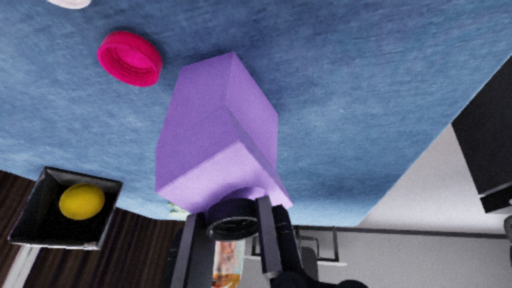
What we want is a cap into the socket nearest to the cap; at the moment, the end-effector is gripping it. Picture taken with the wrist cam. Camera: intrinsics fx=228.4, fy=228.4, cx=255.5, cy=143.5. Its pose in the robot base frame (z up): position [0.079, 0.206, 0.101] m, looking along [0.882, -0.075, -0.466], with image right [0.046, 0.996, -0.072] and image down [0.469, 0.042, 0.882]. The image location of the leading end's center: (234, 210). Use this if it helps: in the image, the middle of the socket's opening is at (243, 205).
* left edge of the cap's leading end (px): (206, 215)
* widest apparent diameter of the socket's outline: 56 px
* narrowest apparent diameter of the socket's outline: 31 px
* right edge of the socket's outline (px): (269, 196)
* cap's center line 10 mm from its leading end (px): (235, 229)
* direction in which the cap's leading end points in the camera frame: [-0.14, -0.73, 0.67]
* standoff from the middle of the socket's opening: 0.003 m
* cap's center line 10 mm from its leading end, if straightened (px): (239, 228)
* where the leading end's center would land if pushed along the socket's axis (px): (232, 205)
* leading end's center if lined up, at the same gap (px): (244, 210)
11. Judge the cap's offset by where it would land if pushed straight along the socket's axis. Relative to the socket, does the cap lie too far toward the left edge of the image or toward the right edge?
It lies too far toward the left edge.
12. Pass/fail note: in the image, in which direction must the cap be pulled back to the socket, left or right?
Right
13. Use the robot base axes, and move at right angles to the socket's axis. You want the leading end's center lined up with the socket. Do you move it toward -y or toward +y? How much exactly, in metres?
+y, 0.005 m
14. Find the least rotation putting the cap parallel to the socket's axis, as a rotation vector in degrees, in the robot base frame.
[-10, -6, -1]
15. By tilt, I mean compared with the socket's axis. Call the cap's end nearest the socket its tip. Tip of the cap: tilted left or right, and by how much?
Right by 10.0°
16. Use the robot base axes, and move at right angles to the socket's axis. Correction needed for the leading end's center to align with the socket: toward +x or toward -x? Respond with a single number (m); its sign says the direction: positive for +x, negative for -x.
0.003
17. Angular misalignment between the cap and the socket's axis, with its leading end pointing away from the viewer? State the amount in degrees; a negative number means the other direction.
-5.2
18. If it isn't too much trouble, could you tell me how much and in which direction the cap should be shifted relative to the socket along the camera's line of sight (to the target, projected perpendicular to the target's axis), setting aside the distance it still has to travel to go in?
3 mm away from the camera
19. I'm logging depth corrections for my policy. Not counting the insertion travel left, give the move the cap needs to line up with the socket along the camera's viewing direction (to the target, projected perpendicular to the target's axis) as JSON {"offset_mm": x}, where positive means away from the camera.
{"offset_mm": 3}
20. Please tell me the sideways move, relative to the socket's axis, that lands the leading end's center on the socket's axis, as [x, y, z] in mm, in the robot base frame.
[2.8, 5.2, -1.2]
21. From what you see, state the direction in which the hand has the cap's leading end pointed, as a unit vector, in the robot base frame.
[0.24, -0.22, -0.95]
